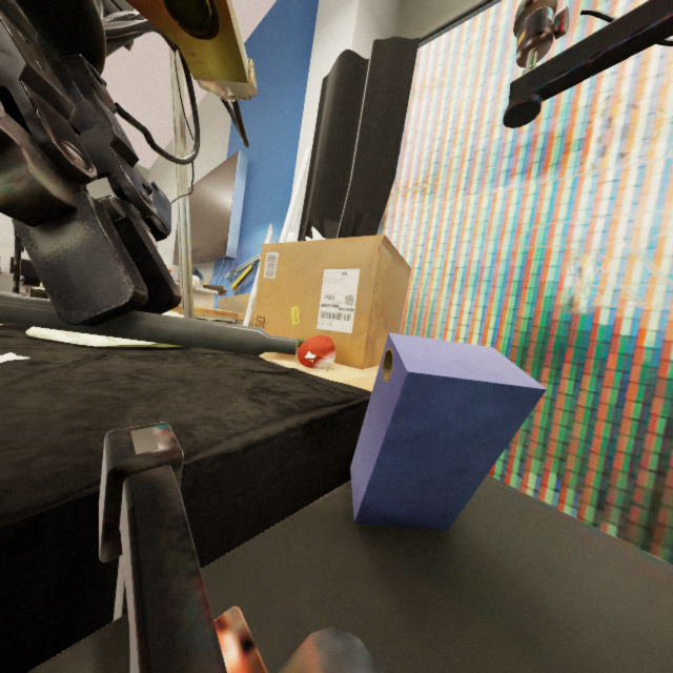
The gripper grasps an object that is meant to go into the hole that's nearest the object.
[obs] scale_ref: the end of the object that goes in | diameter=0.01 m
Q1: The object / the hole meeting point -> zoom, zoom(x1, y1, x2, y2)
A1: zoom(190, 200, 450, 460)
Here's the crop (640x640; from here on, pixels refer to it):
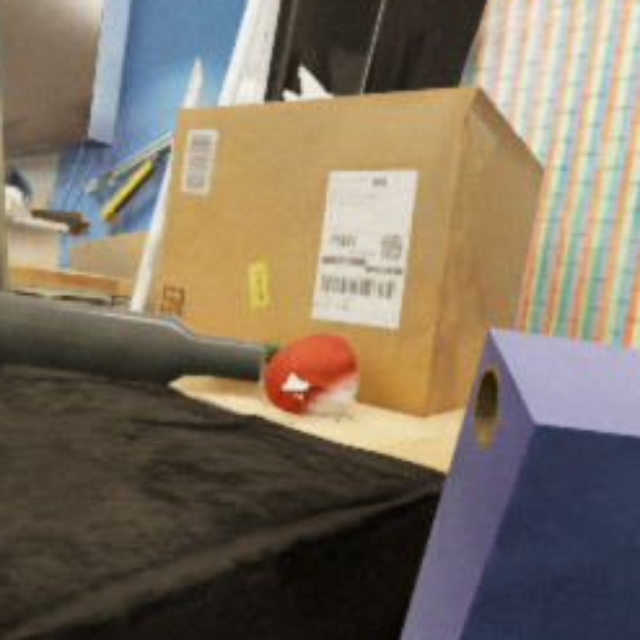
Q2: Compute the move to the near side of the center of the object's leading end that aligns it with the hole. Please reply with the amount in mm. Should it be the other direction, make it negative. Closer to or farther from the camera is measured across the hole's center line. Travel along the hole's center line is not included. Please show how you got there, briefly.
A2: Leading end at (262, 362), hole at (485, 405)
Gap along the axis ≈ 36.4 mm
Pushed straight in, it lands at (504, 394)
Its miss has a component of 16.9 px to the near side
Scale that way ≈ 2.06 px/mm
Offset = 16.9 / 2.06 = 8.2 mm
Answer: -8.2
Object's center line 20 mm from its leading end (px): (123, 344)
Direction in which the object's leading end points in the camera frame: [0.99, 0.14, 0.06]
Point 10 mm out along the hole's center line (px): (426, 397)
